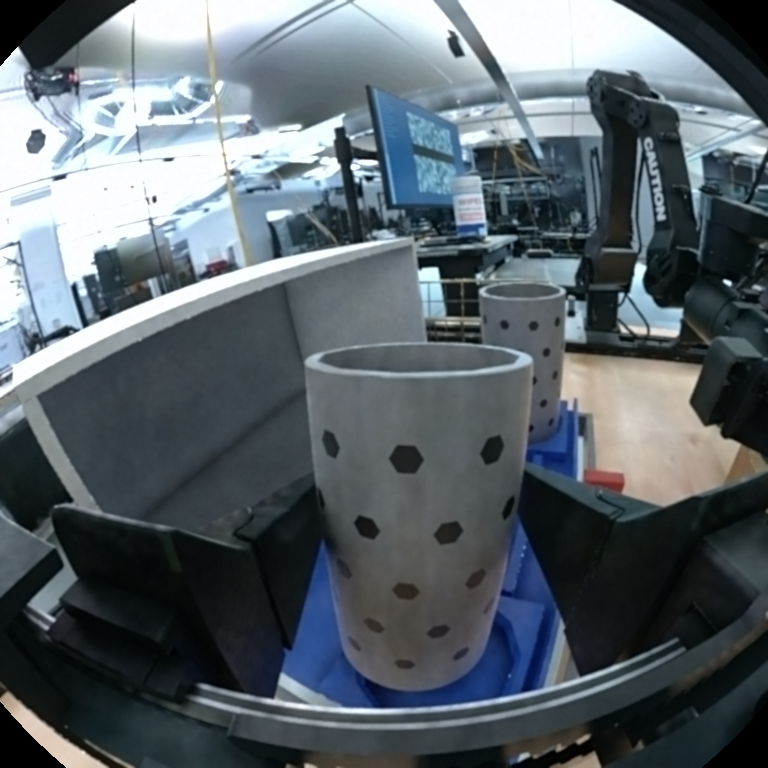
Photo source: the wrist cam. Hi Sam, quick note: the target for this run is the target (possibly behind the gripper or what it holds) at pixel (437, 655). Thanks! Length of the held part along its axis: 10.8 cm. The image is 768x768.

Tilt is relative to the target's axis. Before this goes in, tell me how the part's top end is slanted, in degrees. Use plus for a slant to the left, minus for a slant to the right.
-8°
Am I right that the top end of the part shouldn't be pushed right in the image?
Yes
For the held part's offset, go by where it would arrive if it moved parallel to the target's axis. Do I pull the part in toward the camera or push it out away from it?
Pull it in toward the camera, 10.1 mm.
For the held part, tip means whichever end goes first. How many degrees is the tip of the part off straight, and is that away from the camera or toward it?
12°, toward the camera
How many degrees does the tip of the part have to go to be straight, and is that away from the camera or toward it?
12°, away from the camera
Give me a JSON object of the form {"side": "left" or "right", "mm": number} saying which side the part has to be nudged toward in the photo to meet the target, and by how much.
{"side": "right", "mm": 7.1}
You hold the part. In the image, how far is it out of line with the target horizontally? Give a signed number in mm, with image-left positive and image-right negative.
+7.1 mm
